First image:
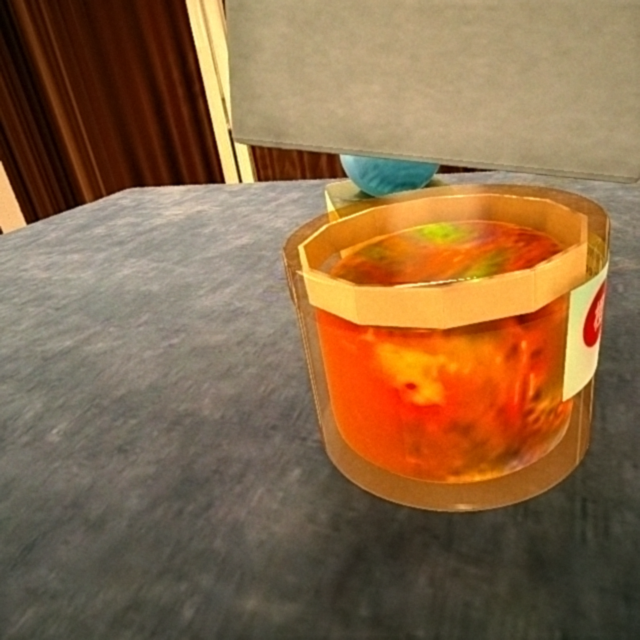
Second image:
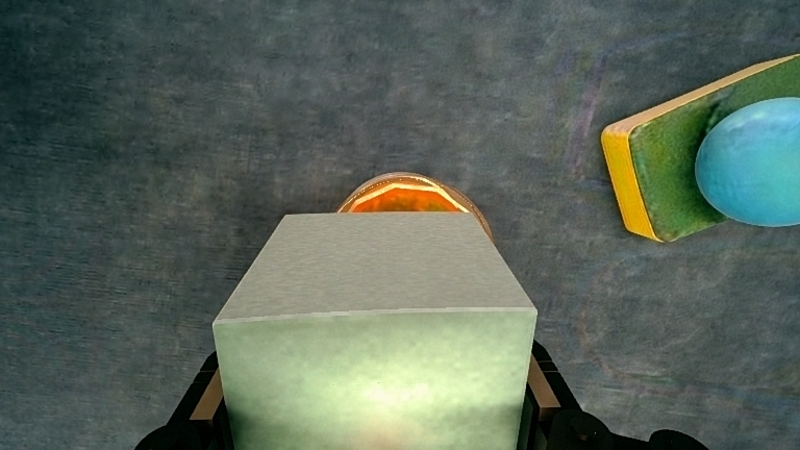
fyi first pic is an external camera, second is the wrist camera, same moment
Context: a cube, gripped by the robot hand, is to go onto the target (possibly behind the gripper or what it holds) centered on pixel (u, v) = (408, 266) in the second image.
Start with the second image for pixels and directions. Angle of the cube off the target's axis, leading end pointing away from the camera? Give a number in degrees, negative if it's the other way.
-11
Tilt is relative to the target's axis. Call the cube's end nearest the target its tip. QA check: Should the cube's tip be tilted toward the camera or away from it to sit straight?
The tip should be tilted 11° away from the camera.
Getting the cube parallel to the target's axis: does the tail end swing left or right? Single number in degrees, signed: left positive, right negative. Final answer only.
-1
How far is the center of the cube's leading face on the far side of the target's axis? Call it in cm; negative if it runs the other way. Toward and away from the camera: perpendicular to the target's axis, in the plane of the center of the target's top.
0.26
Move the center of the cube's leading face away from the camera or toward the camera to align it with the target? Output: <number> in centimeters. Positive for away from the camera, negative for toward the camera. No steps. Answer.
-0.26
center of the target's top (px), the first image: [434, 222]
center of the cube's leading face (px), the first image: [437, 130]
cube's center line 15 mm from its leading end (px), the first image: [447, 58]
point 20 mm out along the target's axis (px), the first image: [429, 147]
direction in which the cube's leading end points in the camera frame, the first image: [-0.03, 0.87, 0.49]
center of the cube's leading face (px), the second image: [381, 293]
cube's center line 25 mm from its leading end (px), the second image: [381, 330]
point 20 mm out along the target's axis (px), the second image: [411, 279]
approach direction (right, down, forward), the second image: [-0.05, -0.17, 0.98]
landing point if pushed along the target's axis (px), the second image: [381, 275]
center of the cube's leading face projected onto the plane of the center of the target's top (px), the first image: [444, 237]
